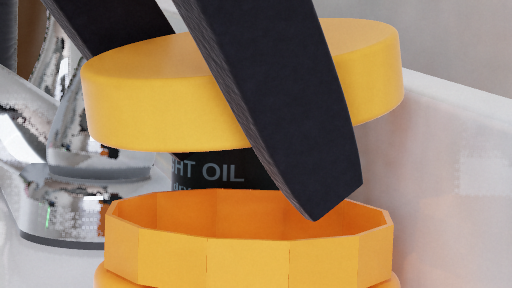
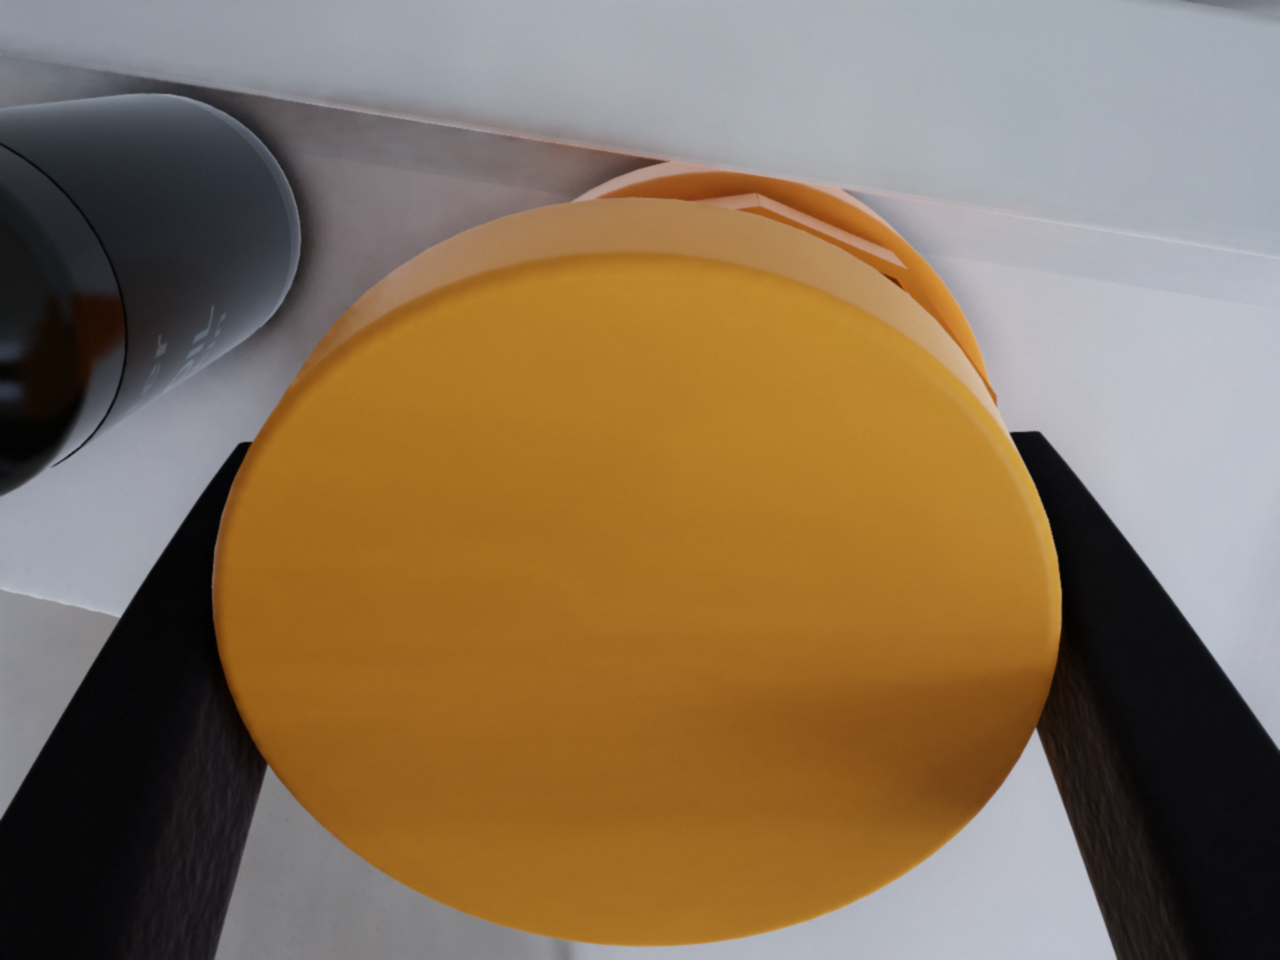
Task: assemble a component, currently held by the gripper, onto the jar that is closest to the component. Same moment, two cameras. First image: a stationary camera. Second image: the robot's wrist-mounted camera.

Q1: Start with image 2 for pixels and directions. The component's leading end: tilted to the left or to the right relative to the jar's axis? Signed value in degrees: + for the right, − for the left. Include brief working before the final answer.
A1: Leading end at [638, 561]
10 mm back along its center line: [635, 621]
If it were straight, that would be at [633, 605]
The difference has a component of 2.5 px to the right
At about 10.95 px/mm, that's 2.5 / 10.95 = 0.2 mm
Its rear end leans asin(0.2 / 10) = 1° that way, so its leading end points to the left
Final answer: -1

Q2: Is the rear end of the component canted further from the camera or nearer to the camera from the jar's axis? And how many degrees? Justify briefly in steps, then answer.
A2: If it were straight, the component would be seen about 23° from end-on
It's seen about 33° from end-on
Its rear end leans 33 - 23 = 10° further from the camera, so its leading end points nearer to the camera
Final answer: Further, 10°

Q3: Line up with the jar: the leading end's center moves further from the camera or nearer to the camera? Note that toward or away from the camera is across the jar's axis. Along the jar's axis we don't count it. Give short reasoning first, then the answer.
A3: Image 2: leading end at [638, 561], jar at [713, 499]
Image 1: leading end at [246, 114], jar at [249, 212]
Let g be the gap along the axis, d the offset away from image 2's camera, and s the offset to the right in image 2
s ≈ -7.5 mm
In image 2 it looks 6.0 mm out along the axis: 0.35 g + 0.94 d + 0.07 s = 6.0
In image 1 it looks 22.7 mm out along the axis: 0.98 g - 0.06 d - 0.17 s = 22.7
Solving: g = 21.8 mm, d = -1.2 mm
Final answer: Further

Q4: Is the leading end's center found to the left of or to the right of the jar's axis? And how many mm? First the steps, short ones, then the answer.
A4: Leading end at [638, 561], jar at [713, 499]
Gap along the axis ≈ 21.8 mm
Pushed straight on, it lands at [648, 487]
Its miss has a component of 65.5 px to the left
Scale that way ≈ 8.68 px/mm
Offset = 65.5 / 8.68 = 7.5 mm
Final answer: Left, 7.5 mm
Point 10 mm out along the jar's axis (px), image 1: [251, 169]
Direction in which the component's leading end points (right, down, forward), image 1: [0.12, 0.97, 0.22]
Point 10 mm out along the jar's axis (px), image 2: [713, 531]
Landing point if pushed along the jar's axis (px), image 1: [243, 206]
